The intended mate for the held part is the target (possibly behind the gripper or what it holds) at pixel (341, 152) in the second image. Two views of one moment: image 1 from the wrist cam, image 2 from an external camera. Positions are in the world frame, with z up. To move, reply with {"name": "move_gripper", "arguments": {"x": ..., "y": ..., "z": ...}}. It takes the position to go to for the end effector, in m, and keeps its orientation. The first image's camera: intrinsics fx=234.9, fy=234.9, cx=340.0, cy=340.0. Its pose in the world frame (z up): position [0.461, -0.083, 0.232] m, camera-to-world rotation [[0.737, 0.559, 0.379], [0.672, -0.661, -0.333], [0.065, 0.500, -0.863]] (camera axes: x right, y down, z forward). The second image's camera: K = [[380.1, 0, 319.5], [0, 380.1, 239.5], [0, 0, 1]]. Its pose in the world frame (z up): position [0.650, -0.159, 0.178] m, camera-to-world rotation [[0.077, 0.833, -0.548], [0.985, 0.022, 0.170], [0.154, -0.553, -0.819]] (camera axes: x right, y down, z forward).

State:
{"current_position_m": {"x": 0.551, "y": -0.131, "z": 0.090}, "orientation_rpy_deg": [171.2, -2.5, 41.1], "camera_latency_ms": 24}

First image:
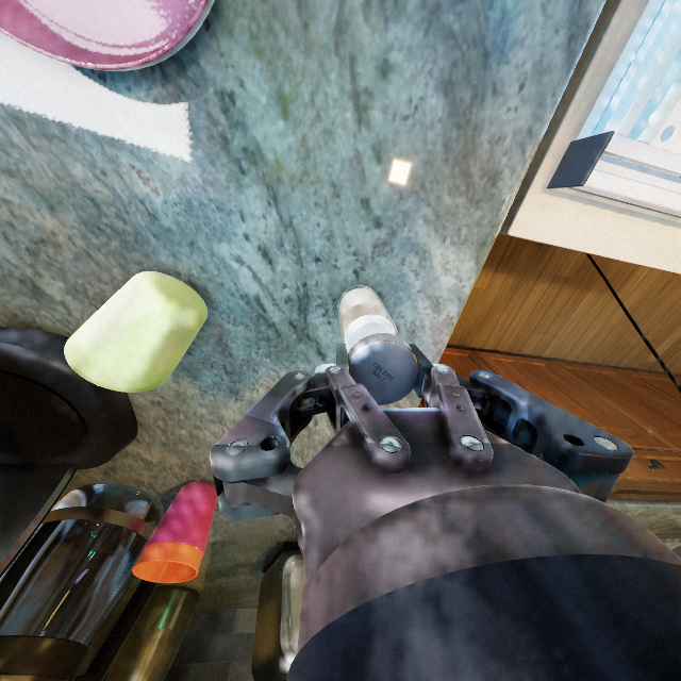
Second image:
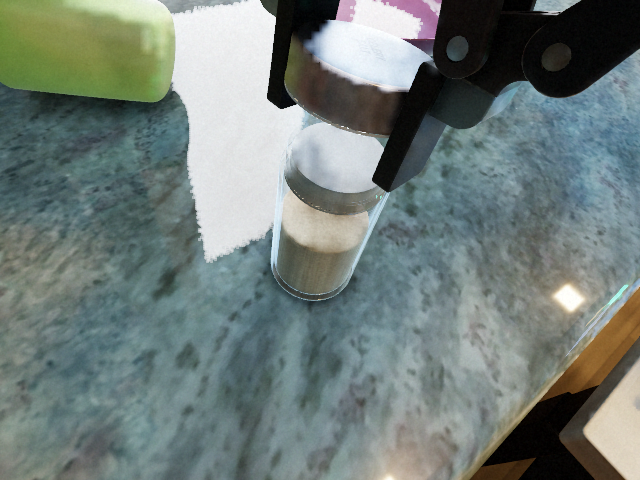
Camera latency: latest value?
24 ms

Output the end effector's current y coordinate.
-0.131

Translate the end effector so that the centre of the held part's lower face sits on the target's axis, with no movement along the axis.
{"name": "move_gripper", "arguments": {"x": 0.551, "y": -0.131, "z": 0.090}}

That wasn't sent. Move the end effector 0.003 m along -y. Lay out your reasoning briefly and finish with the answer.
Now at {"x": 0.551, "y": -0.131, "z": 0.090}
Move by {"x": 0.000, "y": -0.003, "z": 0.000}
x: 0.551 + 0.000 = 0.551
y: -0.131 - 0.003 = -0.134
z: 0.090 + 0.000 = 0.090
=> {"name": "move_gripper", "arguments": {"x": 0.551, "y": -0.134, "z": 0.090}}
